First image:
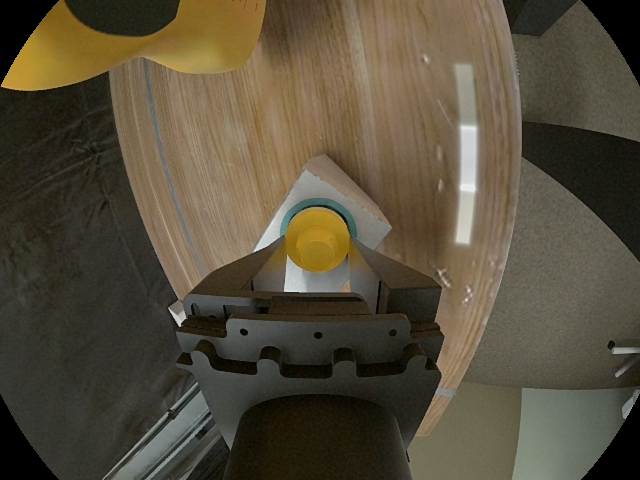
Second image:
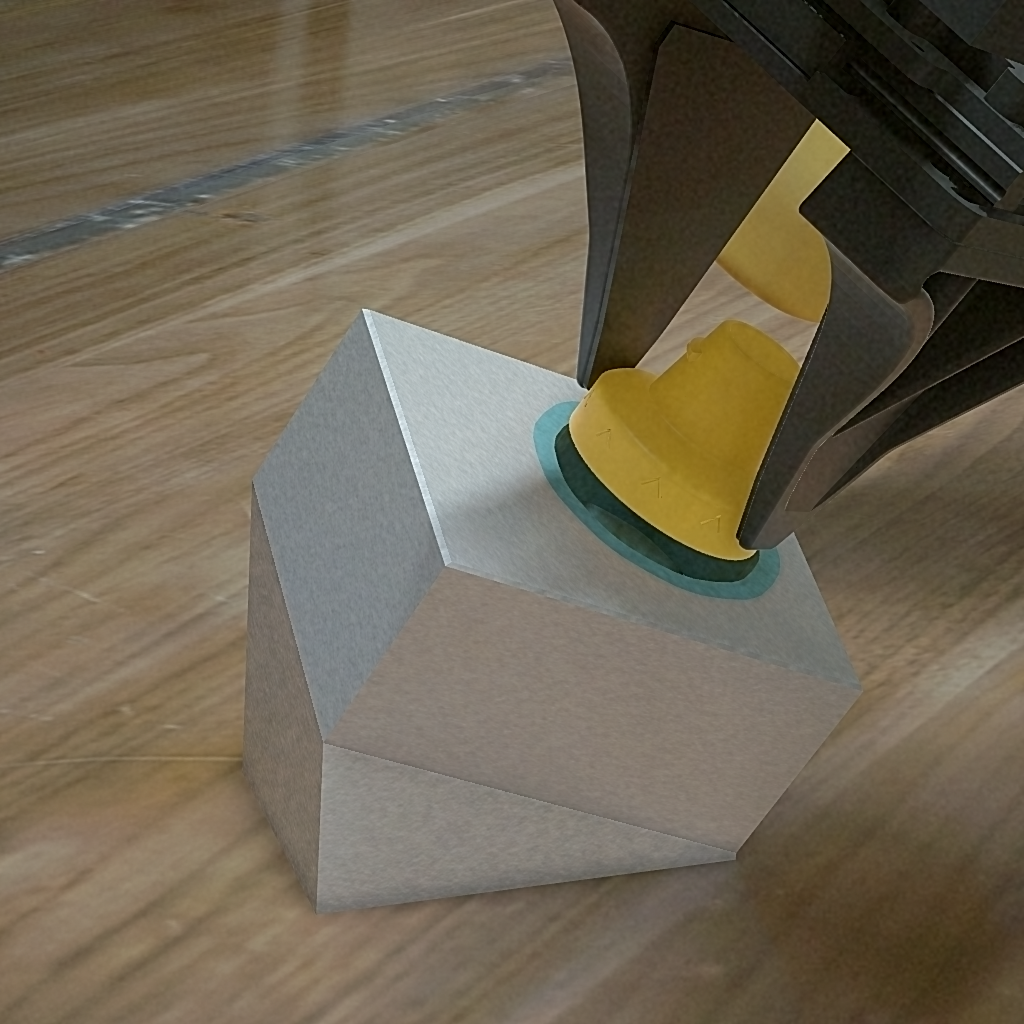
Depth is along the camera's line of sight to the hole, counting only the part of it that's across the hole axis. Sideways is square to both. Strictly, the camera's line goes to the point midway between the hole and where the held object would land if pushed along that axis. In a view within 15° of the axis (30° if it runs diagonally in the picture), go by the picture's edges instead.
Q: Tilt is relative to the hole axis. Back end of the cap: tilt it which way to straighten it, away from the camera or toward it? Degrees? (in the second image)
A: Toward the camera, 6°
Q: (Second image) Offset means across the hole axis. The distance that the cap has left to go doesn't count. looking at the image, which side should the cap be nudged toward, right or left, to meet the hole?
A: right
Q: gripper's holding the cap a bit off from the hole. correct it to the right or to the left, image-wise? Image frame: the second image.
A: to the right
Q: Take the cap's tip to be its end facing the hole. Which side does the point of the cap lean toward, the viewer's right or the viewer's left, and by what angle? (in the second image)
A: The viewer's left, 2°
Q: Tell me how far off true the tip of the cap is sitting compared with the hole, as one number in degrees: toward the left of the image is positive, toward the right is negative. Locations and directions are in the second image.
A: 2°
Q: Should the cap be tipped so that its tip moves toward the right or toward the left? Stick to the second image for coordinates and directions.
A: Its tip should move toward the right.
